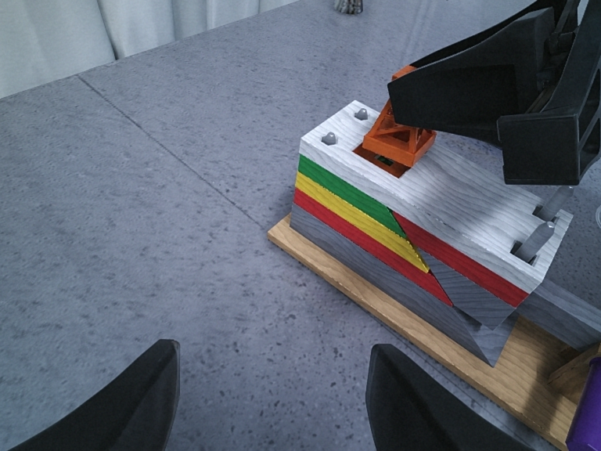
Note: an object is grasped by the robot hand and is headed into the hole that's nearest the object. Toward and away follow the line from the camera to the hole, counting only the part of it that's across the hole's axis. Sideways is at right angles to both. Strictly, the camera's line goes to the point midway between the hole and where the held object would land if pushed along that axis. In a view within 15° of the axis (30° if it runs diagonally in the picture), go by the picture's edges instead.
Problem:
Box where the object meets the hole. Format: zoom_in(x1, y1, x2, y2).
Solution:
zoom_in(310, 60, 470, 220)
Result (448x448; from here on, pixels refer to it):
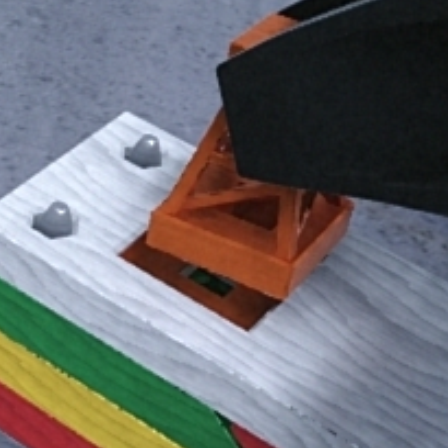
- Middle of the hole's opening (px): (220, 253)
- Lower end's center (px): (246, 241)
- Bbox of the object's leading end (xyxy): [143, 186, 345, 304]
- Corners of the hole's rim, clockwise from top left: (112, 251), (195, 184), (325, 255), (249, 331)
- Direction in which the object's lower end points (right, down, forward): [-0.05, 0.73, 0.68]
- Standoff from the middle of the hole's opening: 0.46 cm
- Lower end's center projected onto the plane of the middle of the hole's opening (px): (239, 259)

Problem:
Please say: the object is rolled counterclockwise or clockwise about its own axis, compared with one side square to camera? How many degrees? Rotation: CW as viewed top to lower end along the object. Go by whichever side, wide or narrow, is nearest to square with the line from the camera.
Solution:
19° clockwise

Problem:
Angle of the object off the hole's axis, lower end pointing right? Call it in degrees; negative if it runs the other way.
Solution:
6

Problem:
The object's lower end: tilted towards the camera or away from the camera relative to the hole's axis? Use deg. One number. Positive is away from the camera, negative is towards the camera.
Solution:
-5

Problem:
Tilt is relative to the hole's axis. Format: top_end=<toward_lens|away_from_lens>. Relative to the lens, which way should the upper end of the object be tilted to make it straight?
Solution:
top_end=toward_lens
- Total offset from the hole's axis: 0.40 cm
